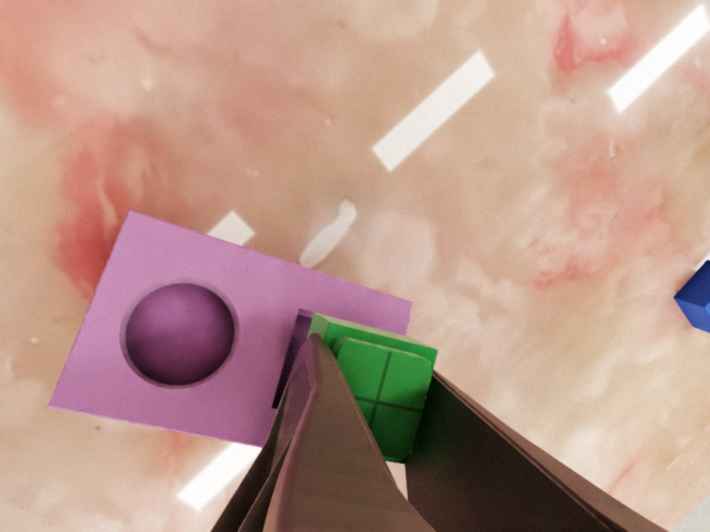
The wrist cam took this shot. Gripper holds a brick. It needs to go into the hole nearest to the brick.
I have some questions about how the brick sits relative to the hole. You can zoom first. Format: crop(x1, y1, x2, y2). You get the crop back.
crop(230, 270, 450, 490)
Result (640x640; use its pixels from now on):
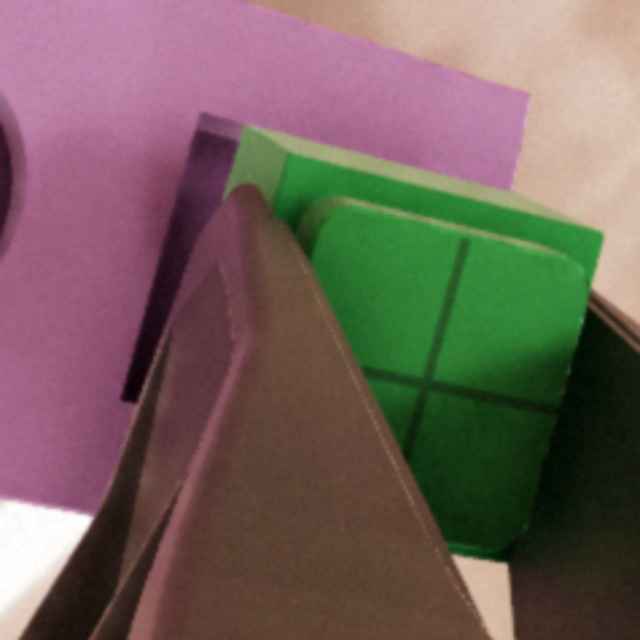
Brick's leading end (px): (346, 308)
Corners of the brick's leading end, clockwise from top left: (244, 123), (522, 195), (443, 483), (155, 431)
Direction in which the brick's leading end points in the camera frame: [-0.29, -0.03, 0.96]
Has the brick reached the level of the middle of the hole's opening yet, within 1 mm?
No
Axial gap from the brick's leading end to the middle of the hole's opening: 12 mm
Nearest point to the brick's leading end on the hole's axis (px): (334, 296)
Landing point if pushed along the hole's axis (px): (310, 302)
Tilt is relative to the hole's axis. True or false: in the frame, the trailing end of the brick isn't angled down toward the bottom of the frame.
False
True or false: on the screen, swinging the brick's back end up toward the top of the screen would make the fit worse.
False
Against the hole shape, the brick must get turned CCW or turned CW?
CW
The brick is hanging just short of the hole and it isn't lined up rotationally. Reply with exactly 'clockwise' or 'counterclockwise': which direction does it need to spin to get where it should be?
clockwise
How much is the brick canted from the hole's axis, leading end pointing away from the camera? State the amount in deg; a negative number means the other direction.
+2
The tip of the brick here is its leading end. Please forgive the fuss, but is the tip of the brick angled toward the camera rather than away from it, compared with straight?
No
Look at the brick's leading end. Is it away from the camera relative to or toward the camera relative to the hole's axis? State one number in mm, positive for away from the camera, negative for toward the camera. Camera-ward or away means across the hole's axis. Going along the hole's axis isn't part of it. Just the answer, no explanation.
+2
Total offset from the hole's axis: 2 mm
